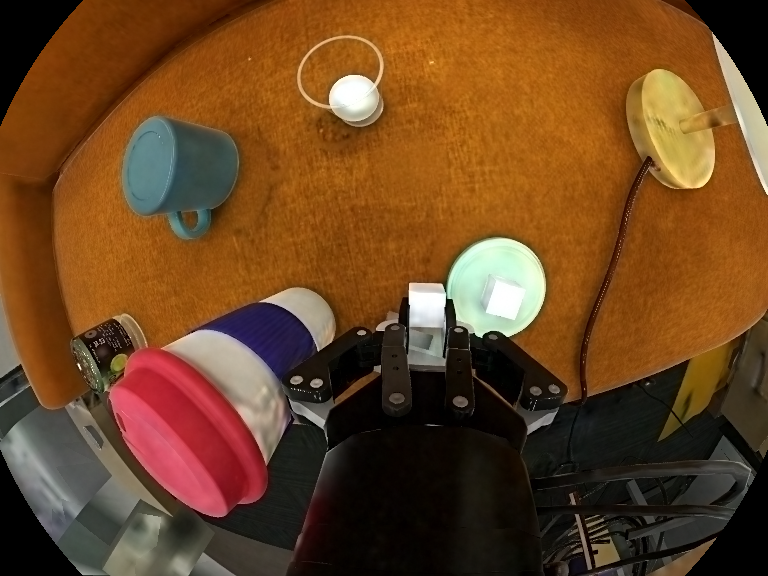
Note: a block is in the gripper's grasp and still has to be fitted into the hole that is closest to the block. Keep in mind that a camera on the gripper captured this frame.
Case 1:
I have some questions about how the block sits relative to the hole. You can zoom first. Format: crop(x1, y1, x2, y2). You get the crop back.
crop(380, 260, 480, 360)
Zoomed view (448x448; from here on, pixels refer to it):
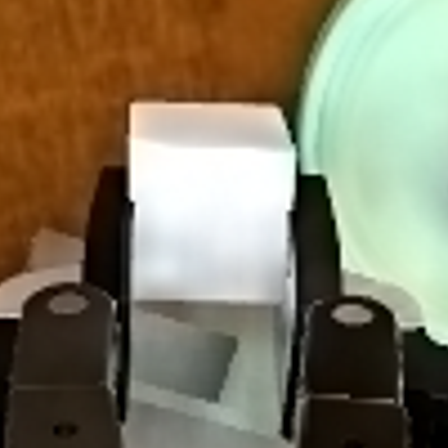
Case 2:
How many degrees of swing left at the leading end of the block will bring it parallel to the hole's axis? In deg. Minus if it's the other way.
15
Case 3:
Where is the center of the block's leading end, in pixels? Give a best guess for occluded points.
[201, 270]
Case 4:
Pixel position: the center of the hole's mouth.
[171, 353]
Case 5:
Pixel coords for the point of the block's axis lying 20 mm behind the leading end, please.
[208, 151]
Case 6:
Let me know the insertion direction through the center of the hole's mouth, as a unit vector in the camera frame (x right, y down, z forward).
[-0.26, 0.91, 0.32]
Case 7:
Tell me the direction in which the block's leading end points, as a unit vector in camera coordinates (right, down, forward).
[-0.01, 0.95, 0.30]
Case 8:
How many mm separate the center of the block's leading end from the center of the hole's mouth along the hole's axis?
16 mm
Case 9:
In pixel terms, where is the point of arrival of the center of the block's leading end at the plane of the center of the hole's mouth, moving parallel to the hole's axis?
[170, 353]
